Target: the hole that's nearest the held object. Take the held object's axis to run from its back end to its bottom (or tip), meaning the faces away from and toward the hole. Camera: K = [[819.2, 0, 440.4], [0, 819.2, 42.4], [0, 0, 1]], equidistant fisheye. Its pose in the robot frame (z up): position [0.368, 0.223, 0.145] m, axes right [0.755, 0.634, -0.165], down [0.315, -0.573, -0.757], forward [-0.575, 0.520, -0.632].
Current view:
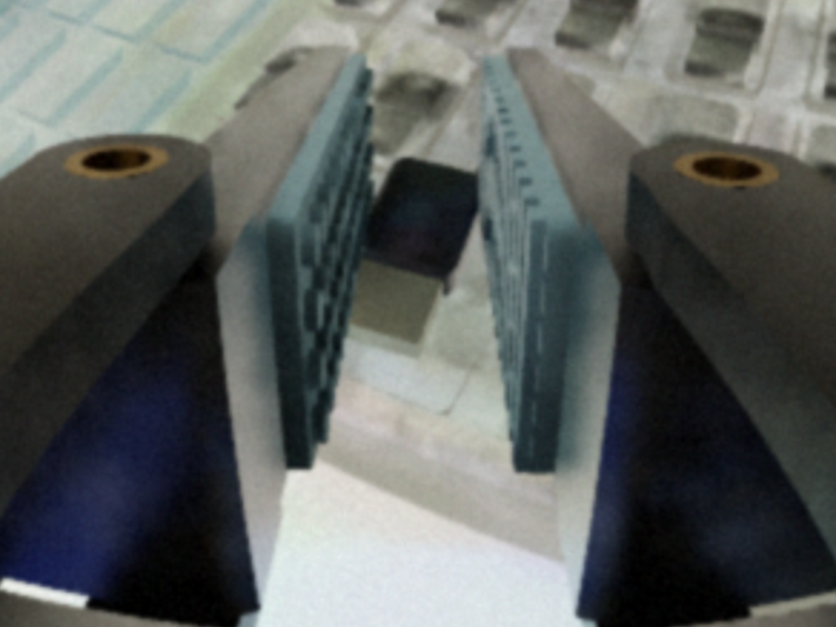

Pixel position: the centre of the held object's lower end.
(411, 266)
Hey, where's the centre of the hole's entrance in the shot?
(439, 300)
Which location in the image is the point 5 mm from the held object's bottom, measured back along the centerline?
(410, 246)
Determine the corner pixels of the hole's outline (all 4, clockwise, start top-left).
(434, 202), (541, 233), (445, 416), (329, 368)
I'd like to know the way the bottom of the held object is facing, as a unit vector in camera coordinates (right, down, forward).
[-0.01, 0.75, 0.66]
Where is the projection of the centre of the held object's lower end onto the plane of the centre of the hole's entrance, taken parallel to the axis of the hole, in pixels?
(427, 311)
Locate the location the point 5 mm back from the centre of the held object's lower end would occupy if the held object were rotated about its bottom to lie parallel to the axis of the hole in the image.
(404, 246)
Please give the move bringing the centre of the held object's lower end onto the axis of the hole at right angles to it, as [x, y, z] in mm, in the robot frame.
[0.3, 2.6, 0.0]
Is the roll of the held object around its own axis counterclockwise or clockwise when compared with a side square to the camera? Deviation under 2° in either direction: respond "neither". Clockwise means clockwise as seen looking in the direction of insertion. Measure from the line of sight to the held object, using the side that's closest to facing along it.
Clockwise
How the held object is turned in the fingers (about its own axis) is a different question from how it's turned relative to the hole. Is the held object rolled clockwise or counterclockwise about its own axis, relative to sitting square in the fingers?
Clockwise
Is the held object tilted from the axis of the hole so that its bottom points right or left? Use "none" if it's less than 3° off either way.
Left
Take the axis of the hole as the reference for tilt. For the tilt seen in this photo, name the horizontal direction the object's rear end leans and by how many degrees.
Right, 9°
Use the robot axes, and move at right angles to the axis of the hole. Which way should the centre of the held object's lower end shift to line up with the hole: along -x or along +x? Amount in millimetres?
0.3 mm +x
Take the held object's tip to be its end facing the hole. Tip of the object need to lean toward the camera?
Yes
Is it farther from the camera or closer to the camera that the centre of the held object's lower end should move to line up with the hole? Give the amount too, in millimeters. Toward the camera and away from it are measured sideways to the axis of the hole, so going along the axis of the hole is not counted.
1.2 mm farther
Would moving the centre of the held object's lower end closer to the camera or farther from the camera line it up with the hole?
Farther
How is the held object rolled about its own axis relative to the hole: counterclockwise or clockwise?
Counterclockwise
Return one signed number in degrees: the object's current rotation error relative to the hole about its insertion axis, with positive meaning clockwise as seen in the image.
-9
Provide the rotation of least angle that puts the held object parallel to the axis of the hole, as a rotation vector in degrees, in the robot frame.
[5, -8, 0]
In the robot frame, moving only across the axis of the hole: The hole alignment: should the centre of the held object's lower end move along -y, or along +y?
+y
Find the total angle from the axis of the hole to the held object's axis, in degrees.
10
